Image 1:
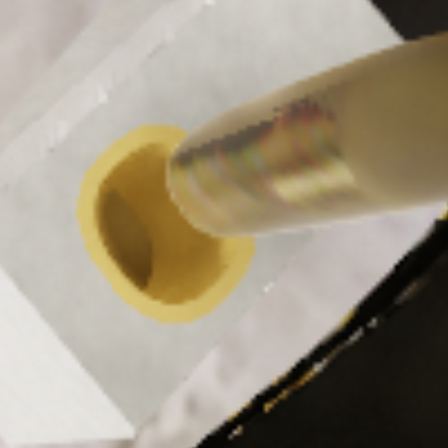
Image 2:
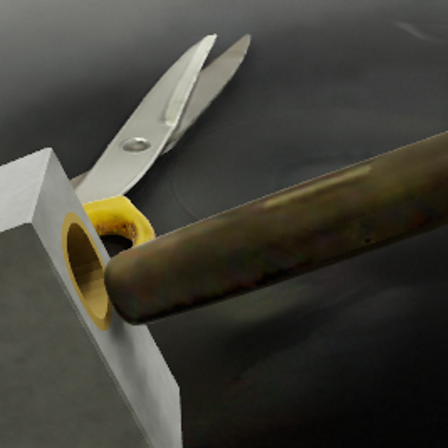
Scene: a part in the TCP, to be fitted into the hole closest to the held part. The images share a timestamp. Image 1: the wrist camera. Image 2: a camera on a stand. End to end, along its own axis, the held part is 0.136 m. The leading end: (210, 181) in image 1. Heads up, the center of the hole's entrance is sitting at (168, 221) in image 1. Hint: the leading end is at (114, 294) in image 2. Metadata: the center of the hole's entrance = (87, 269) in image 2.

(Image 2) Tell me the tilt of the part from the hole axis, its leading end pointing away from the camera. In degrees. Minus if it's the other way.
3

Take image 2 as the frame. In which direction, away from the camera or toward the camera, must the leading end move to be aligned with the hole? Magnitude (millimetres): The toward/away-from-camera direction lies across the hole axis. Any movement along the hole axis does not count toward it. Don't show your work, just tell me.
toward, 3 mm

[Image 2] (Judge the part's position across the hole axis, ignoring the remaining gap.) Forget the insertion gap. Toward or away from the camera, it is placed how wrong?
Too far away from the camera

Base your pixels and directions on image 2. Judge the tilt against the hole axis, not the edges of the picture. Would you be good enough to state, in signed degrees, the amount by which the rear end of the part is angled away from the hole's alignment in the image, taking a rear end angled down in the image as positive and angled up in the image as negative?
-2°

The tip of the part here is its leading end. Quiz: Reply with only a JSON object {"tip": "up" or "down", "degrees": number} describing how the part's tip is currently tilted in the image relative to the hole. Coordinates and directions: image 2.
{"tip": "down", "degrees": 2}

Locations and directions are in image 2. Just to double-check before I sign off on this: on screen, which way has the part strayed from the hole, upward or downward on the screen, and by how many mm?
Downward, 5 mm

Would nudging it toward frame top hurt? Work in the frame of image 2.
No

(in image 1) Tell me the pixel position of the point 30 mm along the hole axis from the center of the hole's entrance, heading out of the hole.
(289, 178)

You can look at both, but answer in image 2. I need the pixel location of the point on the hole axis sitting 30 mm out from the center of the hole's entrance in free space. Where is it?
(275, 207)

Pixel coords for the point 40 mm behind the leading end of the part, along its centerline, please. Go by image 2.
(371, 204)

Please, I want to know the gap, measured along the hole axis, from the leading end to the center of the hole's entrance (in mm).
2 mm

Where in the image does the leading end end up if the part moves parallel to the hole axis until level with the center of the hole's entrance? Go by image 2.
(103, 297)

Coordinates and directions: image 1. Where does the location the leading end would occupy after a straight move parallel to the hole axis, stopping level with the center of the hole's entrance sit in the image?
(203, 183)
